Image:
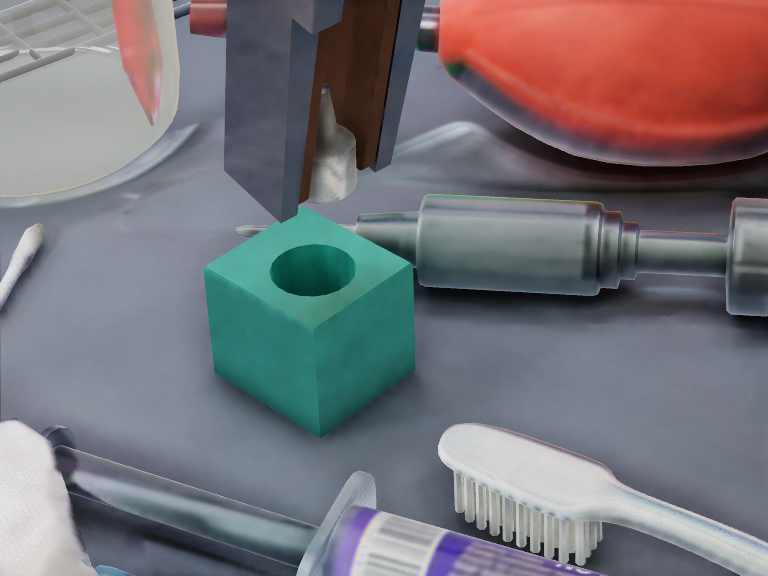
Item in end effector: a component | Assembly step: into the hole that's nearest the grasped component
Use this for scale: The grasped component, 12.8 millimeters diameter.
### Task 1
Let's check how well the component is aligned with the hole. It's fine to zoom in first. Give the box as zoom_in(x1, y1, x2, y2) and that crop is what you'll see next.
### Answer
zoom_in(180, 90, 460, 370)
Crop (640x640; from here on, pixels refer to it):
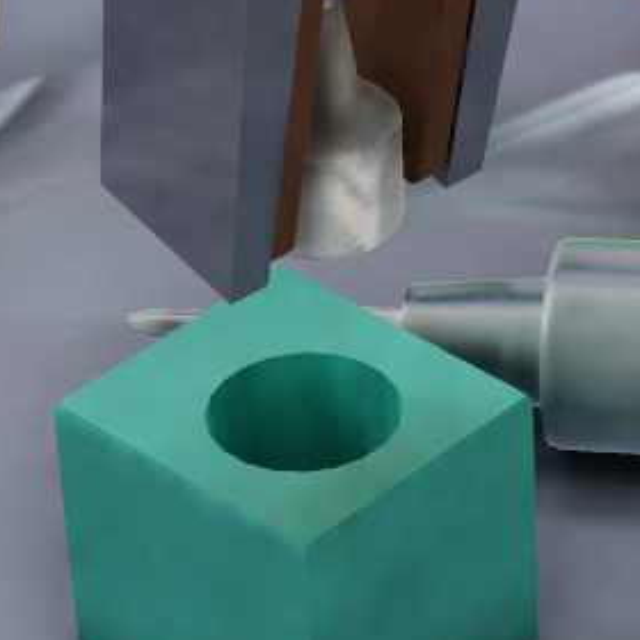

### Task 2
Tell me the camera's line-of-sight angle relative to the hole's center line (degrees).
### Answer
53 deg

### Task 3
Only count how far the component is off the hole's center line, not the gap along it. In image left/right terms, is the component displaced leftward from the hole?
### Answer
No

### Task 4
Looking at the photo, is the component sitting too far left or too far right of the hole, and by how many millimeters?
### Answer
Too far right, 2.4 mm

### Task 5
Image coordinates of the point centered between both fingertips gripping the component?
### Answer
(293, 168)

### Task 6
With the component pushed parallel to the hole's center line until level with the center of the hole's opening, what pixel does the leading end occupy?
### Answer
(334, 437)

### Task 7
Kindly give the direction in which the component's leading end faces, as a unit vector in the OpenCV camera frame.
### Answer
[0.01, 0.80, 0.61]

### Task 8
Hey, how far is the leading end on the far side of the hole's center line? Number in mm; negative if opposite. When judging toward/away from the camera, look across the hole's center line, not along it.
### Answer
-3.8

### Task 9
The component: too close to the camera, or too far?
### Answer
Too close

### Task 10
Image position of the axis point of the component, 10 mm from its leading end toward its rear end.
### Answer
(317, 105)

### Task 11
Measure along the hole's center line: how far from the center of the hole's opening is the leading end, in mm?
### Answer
22.2 mm

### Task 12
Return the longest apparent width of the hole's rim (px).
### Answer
196 px

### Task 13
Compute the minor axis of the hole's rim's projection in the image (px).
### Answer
118 px
